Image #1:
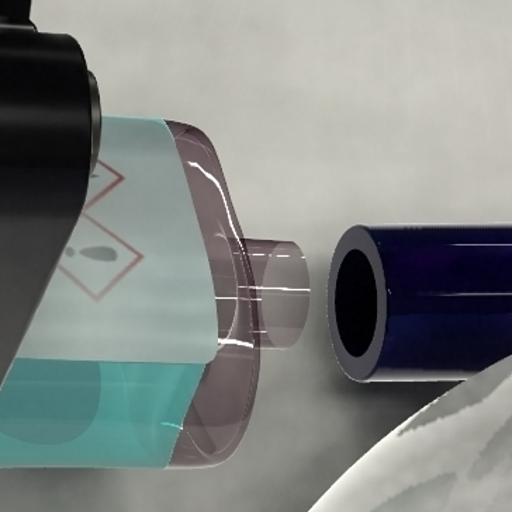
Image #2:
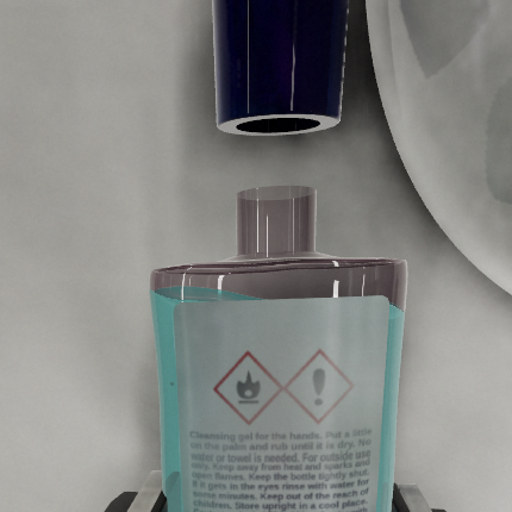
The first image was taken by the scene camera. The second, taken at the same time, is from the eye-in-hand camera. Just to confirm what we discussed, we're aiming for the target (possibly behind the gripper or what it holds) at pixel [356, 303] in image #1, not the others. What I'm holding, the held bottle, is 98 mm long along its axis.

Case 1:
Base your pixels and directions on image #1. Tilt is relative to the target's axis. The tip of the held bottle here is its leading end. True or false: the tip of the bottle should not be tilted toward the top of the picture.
False
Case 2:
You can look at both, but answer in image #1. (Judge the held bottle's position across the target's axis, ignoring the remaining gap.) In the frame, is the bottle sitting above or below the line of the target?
Above
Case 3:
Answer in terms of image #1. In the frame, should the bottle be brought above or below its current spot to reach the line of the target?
Below
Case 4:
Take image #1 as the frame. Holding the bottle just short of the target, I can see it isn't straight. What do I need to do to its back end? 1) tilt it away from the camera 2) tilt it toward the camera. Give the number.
1
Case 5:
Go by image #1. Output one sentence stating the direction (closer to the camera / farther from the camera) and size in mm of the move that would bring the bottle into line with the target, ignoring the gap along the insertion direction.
Move it 1.2 mm farther from the camera.
